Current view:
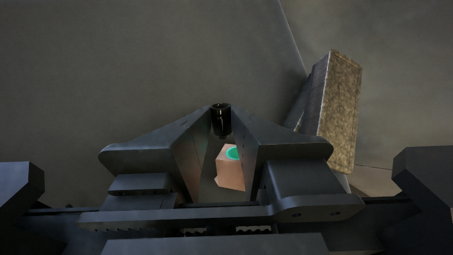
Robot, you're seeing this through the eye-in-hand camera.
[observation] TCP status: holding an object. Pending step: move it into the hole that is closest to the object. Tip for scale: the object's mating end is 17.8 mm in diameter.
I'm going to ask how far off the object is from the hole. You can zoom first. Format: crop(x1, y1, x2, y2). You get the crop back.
crop(170, 60, 270, 160)
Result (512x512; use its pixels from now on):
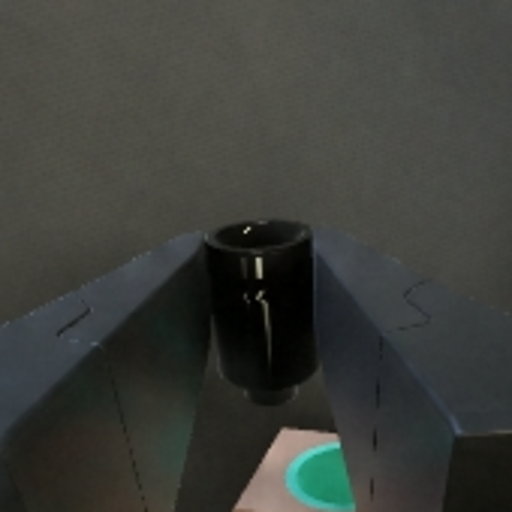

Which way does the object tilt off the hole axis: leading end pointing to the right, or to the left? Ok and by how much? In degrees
0°

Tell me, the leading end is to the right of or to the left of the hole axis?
Left

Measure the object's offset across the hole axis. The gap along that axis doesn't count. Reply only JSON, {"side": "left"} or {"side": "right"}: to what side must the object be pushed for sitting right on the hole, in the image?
{"side": "right"}

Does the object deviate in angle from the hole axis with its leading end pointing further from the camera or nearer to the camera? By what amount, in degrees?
Further, 1°
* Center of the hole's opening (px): [345, 474]
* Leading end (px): [271, 394]
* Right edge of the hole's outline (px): [395, 471]
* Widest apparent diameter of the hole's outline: 100 px
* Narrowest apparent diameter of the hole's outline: 57 px
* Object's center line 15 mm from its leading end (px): [265, 316]
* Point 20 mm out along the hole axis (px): [341, 377]
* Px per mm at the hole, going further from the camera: 3.1
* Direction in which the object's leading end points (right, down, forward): [0.06, 0.90, 0.42]
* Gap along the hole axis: 16.8 mm
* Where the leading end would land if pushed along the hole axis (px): [278, 474]
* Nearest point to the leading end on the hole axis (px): [342, 393]
